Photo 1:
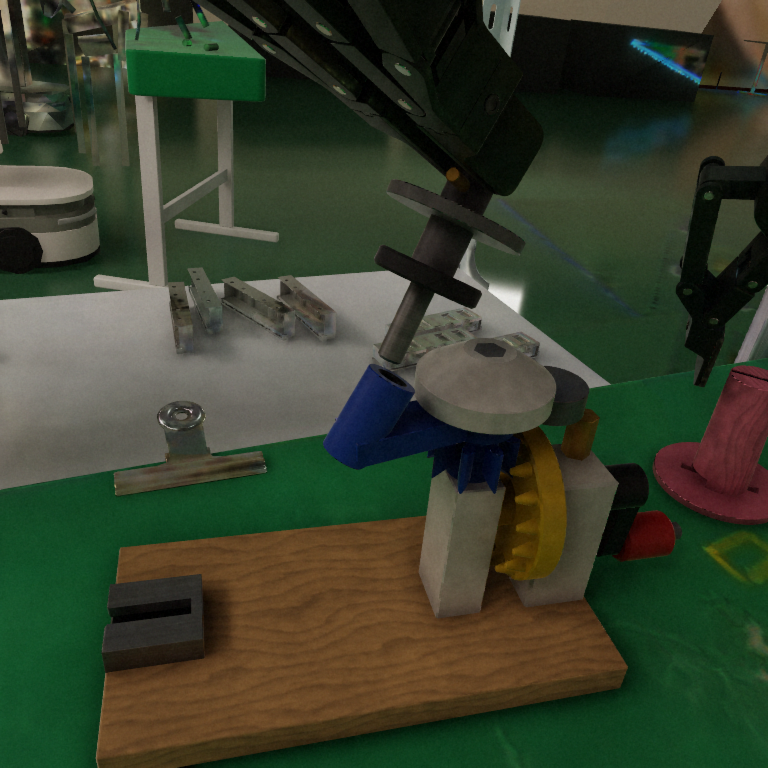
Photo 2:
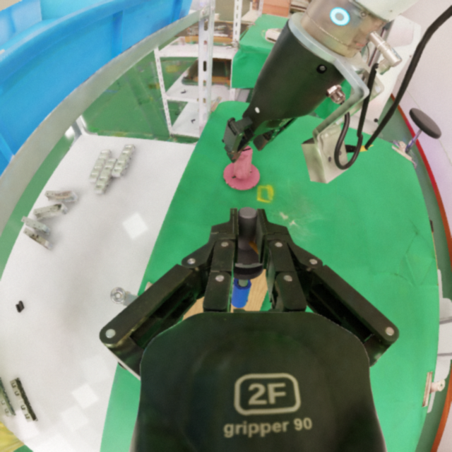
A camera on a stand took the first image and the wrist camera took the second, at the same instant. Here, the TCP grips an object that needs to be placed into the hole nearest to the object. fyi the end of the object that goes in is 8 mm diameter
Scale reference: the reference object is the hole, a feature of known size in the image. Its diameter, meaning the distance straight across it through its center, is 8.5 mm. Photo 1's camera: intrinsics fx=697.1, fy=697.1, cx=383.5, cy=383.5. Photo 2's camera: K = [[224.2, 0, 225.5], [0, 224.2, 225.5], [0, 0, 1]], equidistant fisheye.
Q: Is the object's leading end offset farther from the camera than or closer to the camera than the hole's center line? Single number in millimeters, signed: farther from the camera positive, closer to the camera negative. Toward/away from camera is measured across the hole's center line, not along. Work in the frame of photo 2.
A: -5.0
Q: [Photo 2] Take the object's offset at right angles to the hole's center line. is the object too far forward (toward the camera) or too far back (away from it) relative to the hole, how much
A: too far forward, 5.0 mm
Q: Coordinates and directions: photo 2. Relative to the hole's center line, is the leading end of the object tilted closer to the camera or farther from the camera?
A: farther
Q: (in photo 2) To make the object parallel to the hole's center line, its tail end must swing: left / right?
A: right
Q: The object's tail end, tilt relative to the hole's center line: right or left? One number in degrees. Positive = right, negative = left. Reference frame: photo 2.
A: -5
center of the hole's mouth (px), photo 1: x=392, y=378
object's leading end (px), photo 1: x=388, y=359
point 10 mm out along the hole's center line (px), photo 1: x=408, y=351
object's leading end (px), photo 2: x=243, y=283
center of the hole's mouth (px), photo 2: x=242, y=283
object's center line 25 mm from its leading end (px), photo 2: x=244, y=265
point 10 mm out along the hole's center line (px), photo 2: x=244, y=276
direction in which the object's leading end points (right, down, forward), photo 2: [0.01, 0.81, 0.59]
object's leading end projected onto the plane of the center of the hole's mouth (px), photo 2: x=242, y=287
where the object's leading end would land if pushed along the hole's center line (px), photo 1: x=380, y=373
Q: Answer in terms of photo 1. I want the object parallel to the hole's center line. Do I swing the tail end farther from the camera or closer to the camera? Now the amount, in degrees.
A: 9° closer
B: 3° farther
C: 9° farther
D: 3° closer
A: D
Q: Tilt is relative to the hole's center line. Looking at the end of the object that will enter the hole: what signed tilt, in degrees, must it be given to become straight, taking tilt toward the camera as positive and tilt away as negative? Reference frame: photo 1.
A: -3°
